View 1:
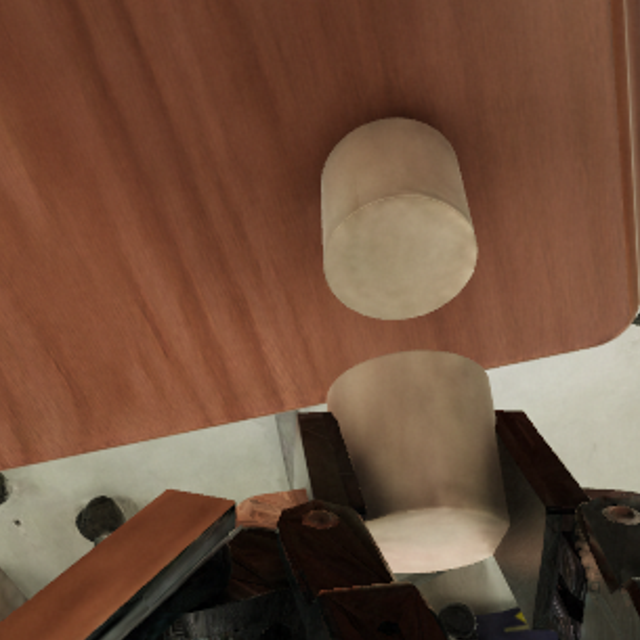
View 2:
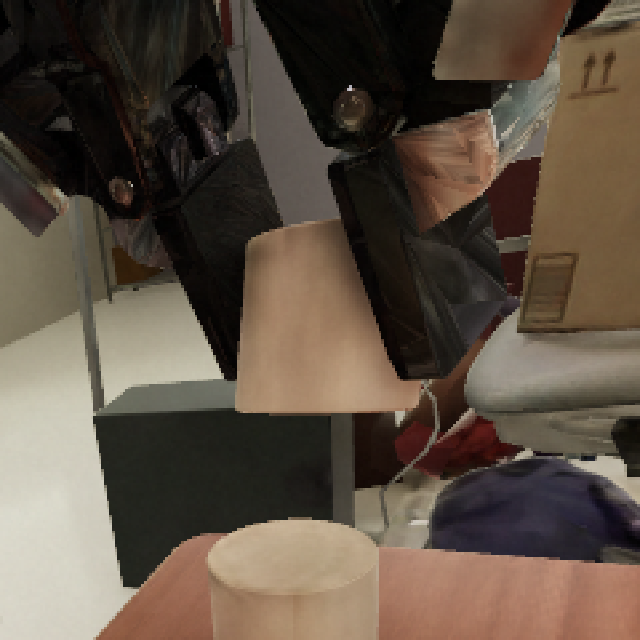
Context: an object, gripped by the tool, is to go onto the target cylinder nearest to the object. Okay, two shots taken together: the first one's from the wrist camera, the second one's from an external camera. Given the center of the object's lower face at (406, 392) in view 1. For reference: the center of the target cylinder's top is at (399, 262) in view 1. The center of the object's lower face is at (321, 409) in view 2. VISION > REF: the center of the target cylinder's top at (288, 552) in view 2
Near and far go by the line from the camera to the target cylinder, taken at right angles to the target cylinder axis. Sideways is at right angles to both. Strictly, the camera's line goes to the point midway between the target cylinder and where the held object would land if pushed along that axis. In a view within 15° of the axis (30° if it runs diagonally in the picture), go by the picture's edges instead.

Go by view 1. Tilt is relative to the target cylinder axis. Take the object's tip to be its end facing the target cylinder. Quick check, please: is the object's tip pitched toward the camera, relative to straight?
Yes
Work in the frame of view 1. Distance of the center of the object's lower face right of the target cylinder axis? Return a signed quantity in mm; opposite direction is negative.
-2.1
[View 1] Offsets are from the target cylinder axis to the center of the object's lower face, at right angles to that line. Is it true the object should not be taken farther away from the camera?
Yes
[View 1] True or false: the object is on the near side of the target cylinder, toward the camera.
False
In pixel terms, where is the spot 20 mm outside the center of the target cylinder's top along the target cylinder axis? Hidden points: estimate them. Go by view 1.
(409, 328)
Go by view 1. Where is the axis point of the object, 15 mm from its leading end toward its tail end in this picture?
(416, 466)
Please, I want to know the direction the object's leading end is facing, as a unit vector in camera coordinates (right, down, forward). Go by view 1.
[-0.01, -0.86, 0.50]
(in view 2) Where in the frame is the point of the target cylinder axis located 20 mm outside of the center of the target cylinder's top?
(282, 451)
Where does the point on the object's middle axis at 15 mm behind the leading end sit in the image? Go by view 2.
(329, 321)
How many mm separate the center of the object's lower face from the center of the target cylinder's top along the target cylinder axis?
23.3 mm
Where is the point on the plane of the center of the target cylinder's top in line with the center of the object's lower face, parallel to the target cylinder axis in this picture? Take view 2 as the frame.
(325, 525)
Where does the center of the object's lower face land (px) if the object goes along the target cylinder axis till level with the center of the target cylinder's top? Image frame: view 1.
(395, 312)
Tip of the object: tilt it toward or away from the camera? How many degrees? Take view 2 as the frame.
Away, 15°
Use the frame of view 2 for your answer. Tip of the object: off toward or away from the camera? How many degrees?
Toward, 15°
